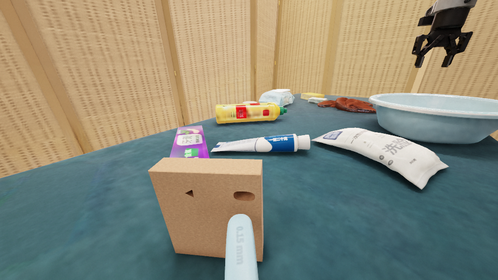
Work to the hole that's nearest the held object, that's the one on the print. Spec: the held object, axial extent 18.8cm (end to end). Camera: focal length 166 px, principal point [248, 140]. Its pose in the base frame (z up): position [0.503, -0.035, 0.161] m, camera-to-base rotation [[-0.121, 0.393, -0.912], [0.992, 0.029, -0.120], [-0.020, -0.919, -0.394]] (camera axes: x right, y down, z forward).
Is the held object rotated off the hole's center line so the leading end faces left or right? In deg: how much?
10.0° left
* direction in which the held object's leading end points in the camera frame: [-0.05, -0.42, 0.91]
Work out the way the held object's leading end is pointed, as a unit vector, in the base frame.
[-0.98, -0.17, 0.03]
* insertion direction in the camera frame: [0.12, -0.39, 0.91]
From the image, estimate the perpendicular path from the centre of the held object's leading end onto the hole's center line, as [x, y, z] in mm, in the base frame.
[0.0, 0.4, 0.6]
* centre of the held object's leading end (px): [239, 214]
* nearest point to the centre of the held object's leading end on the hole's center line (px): [240, 214]
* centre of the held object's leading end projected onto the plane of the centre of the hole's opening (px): [243, 196]
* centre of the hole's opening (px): [244, 196]
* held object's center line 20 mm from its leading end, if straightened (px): [233, 244]
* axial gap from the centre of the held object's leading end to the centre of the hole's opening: 16.2 mm
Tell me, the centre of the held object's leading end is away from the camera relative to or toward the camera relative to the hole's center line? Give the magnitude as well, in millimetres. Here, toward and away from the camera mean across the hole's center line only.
0.7 mm away
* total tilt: 10.0°
